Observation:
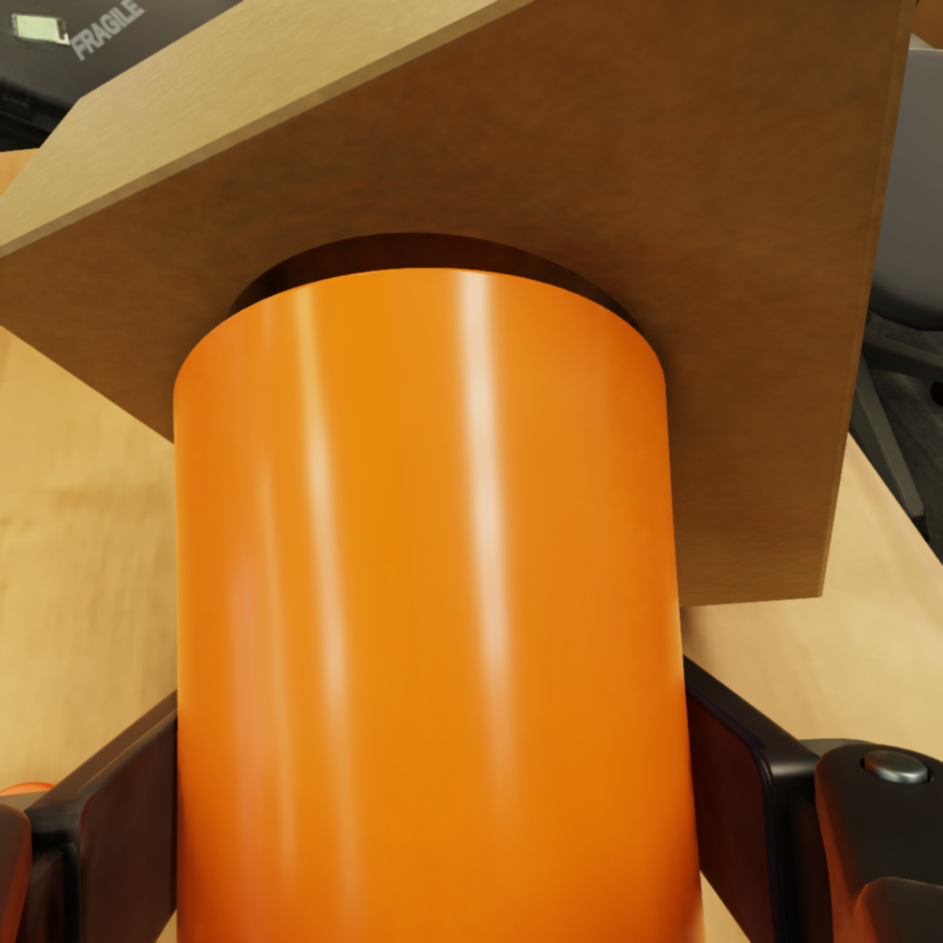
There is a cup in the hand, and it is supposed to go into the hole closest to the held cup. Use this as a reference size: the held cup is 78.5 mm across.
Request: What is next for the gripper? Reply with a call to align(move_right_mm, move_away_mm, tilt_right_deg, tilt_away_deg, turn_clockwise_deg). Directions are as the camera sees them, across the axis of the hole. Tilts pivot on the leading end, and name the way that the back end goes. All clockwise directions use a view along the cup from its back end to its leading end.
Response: align(1.8, 6.0, -8, -6, 0)

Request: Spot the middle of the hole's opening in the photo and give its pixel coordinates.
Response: [440, 420]

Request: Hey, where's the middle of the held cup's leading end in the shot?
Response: [428, 434]

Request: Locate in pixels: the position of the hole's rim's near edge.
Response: [465, 236]

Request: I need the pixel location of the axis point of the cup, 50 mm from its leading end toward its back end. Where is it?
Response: [440, 757]

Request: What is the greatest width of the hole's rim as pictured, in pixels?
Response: 452 px

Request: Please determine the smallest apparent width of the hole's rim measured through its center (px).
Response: 282 px

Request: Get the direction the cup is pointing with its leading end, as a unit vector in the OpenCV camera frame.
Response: [-0.07, -0.91, 0.42]

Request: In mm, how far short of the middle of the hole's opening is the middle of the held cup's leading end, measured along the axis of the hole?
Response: 7.7 mm

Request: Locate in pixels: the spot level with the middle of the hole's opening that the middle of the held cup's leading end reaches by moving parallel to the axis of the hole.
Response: [432, 398]

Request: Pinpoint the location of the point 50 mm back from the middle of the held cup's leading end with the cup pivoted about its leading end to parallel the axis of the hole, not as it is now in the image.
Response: [386, 755]

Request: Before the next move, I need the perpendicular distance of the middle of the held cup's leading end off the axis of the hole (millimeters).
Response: 6.3 mm
